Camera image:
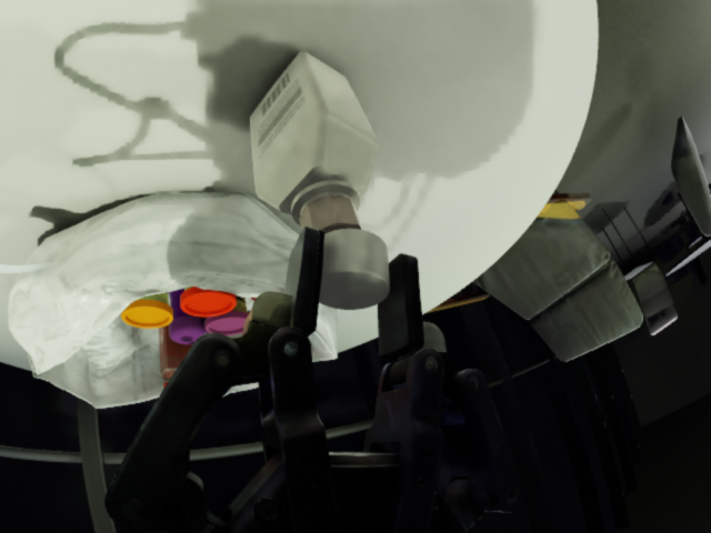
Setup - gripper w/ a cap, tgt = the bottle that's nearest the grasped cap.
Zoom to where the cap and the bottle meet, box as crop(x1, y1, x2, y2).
crop(250, 160, 410, 320)
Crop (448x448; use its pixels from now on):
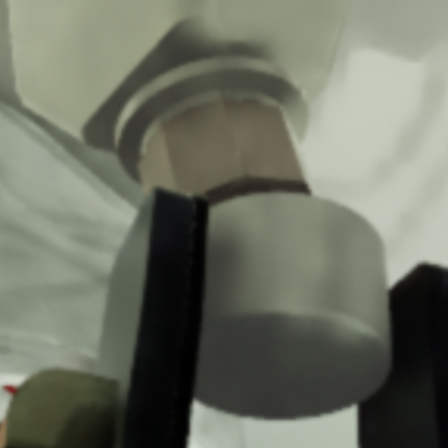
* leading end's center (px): [279, 261]
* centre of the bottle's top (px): [240, 229]
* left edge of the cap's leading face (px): [176, 271]
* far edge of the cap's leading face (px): [291, 319]
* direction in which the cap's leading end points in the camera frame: [-0.01, -0.83, 0.56]
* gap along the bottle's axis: 6.3 mm
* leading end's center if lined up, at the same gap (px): [250, 266]
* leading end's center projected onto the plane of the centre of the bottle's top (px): [268, 225]
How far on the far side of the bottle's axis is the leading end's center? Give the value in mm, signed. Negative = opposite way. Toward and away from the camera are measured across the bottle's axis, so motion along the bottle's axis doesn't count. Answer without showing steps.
1.1
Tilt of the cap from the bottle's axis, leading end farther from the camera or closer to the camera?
farther
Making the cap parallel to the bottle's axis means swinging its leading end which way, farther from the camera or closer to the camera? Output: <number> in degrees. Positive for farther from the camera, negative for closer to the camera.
-8
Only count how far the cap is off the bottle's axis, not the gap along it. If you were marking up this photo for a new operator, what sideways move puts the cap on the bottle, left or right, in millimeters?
Left, 4.1 mm
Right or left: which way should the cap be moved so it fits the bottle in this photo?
left
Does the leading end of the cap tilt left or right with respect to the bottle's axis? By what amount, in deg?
right, 14°
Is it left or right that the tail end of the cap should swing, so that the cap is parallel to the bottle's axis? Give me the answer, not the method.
right
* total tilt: 16°
